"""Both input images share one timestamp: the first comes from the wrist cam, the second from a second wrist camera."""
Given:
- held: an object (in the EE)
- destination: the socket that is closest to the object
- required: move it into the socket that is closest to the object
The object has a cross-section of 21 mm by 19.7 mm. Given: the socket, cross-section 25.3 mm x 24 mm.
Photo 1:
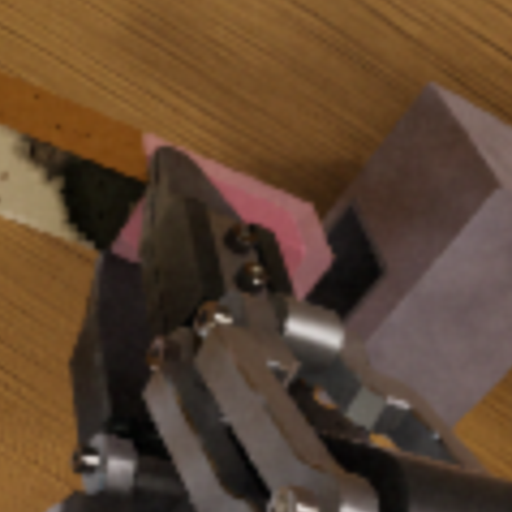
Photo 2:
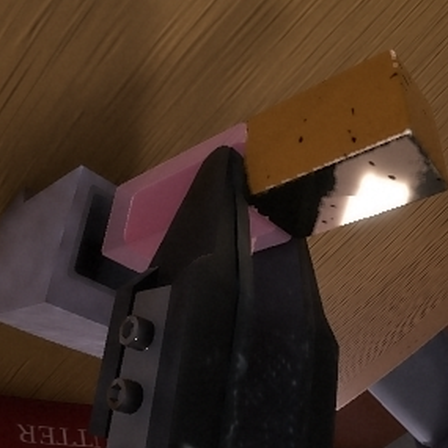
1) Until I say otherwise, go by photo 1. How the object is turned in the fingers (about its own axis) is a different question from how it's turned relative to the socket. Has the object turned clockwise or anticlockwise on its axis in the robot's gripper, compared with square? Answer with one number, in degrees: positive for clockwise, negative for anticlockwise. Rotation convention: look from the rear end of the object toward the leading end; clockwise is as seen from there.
0
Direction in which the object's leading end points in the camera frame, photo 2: [-0.73, 0.32, 0.61]
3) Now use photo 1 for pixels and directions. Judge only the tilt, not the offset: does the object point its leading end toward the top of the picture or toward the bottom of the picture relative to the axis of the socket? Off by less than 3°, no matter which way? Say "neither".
neither
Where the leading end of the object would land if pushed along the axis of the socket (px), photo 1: (332, 274)
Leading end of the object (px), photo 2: (135, 234)
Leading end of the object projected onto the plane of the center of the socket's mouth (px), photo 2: (115, 242)
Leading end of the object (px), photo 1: (300, 262)
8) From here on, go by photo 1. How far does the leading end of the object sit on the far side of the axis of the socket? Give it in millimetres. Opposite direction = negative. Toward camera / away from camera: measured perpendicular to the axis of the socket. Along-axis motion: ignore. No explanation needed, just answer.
1.5
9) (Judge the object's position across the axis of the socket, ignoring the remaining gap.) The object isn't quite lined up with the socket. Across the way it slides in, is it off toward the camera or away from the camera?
away
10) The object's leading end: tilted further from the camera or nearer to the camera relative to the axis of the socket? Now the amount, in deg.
1° nearer
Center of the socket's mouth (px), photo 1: (336, 274)
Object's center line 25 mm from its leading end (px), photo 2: (201, 208)
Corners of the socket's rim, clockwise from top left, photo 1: (351, 204), (382, 272), (320, 346), (295, 275)
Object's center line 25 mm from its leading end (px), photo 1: (208, 224)
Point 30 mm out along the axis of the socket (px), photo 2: (190, 220)
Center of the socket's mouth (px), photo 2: (117, 247)
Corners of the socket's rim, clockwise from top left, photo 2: (94, 191), (156, 226), (142, 302), (73, 271)
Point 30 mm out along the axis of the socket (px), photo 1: (228, 232)
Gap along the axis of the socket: 9.4 mm
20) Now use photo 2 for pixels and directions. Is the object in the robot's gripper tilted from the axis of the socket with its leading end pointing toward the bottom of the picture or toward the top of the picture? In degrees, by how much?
0°
